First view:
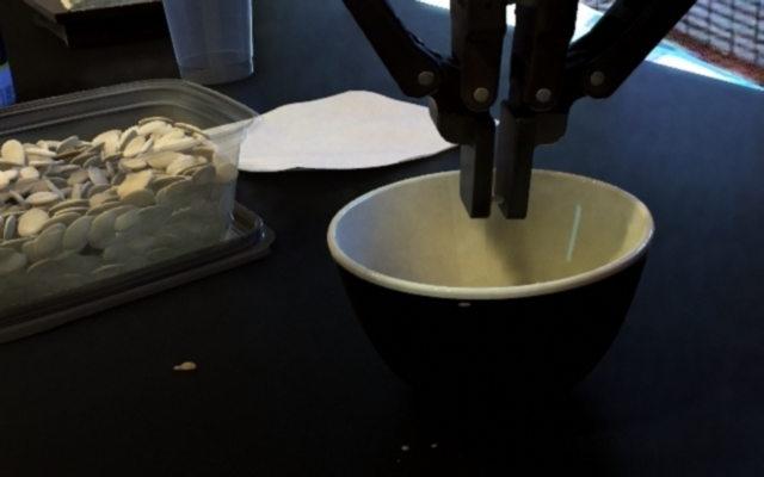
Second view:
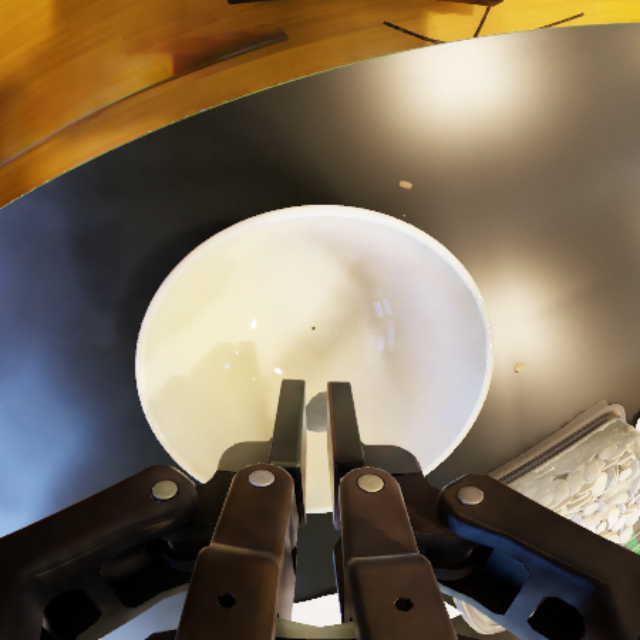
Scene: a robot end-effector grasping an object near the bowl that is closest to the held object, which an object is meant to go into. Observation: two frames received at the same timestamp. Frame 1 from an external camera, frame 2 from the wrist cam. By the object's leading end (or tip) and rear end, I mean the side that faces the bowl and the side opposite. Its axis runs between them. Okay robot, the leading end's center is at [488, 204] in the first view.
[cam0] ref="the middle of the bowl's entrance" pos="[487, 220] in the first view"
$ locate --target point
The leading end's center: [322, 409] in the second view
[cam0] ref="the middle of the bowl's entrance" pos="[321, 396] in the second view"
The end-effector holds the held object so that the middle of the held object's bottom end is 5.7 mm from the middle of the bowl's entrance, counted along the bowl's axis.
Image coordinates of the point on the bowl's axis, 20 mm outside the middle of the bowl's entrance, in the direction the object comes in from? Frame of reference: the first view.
[486, 166]
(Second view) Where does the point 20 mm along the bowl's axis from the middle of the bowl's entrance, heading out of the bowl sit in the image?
[330, 439]
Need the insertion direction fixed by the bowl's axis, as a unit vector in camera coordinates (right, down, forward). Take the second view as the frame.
[-0.16, -0.28, 0.95]
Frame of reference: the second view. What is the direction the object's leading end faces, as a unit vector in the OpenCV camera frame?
[-0.12, -0.56, 0.82]
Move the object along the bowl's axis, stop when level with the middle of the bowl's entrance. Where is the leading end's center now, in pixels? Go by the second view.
[320, 398]
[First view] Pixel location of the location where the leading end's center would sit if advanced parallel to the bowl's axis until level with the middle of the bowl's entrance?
[488, 219]
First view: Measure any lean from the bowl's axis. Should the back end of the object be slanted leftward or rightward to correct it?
It should be slanted rightward.
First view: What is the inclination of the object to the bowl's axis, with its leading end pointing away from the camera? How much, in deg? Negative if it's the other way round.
-17
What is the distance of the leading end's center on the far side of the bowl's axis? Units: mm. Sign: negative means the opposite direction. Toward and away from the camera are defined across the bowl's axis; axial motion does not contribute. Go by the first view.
+0.7
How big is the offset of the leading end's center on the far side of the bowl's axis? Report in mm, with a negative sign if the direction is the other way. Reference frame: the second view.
+0.5
